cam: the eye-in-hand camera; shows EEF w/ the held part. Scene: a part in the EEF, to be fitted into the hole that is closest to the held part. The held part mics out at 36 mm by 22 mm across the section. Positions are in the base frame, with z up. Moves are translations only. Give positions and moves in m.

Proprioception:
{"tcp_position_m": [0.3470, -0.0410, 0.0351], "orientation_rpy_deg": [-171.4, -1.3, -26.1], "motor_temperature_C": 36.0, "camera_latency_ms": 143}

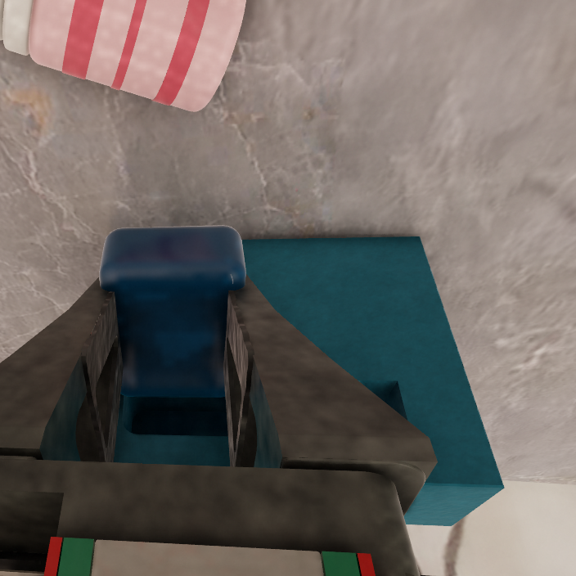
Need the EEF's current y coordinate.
-0.0410 m
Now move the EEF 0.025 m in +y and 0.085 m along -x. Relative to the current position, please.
[-0.0850, 0.0250, 0.0000]
